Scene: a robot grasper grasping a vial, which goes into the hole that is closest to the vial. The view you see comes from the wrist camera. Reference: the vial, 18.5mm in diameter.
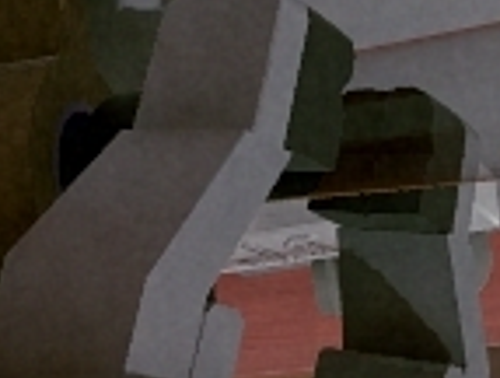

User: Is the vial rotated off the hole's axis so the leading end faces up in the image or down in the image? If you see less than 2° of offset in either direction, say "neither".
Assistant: neither

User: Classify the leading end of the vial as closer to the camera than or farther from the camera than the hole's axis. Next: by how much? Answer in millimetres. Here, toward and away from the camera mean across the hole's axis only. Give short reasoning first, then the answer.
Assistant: Leading end at (130, 153), hole at (88, 173)
Gap along the axis ≈ 7.6 mm
Pushed straight in, it lands at (85, 158)
Its miss has a component of 0.9 px closer to the camera
Scale that way ≈ 2.79 px/mm
Offset = 0.9 / 2.79 = 0.3 mm
Answer: 0.3 mm closer

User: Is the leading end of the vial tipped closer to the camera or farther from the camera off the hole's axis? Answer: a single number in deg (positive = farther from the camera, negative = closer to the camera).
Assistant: 23
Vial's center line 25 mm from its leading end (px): (261, 136)
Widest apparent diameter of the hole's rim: 126 px
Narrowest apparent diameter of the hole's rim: 54 px
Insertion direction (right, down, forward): [-0.95, 0.15, 0.26]
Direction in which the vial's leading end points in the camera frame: [-0.77, 0.17, 0.62]
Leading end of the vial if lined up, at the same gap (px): (133, 168)
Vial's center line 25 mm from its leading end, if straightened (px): (291, 132)
